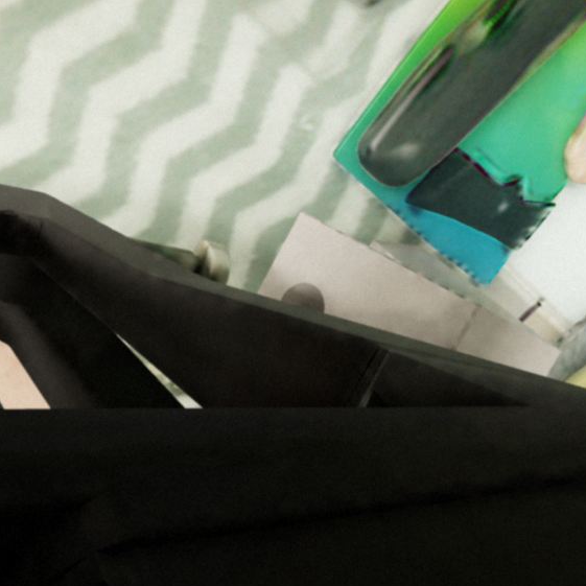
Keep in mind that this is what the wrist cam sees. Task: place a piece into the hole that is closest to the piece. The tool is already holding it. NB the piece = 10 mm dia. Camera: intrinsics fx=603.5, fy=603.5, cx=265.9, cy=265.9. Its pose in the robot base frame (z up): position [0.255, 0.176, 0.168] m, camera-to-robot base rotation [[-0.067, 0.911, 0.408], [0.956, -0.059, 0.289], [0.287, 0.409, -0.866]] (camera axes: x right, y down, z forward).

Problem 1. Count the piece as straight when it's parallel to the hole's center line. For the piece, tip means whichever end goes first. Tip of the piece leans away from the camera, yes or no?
No
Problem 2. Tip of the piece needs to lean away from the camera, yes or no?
Yes
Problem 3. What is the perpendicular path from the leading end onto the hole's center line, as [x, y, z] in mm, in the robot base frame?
[1.3, -0.2, 1.2]
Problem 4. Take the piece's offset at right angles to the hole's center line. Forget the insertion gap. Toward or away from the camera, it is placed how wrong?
Too far away from the camera
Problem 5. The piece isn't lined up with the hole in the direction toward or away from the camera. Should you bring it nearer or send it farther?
Nearer
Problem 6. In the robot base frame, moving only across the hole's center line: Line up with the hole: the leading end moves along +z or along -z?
+z
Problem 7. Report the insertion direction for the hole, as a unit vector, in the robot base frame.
[0.49, 0.79, -0.38]
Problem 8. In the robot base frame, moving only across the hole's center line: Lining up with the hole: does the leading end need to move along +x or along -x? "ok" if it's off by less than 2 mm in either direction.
ok
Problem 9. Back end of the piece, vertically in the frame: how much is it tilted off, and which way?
7°, down
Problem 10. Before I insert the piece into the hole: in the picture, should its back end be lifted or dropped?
Lifted
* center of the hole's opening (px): [300, 310]
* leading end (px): [219, 273]
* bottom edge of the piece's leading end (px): [213, 301]
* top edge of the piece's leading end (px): [226, 244]
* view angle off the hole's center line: 36°
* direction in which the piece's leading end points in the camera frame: [0.84, 0.18, 0.51]
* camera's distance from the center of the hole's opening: 12.3 cm
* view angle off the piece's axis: 64°
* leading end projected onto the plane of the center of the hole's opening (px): [299, 301]
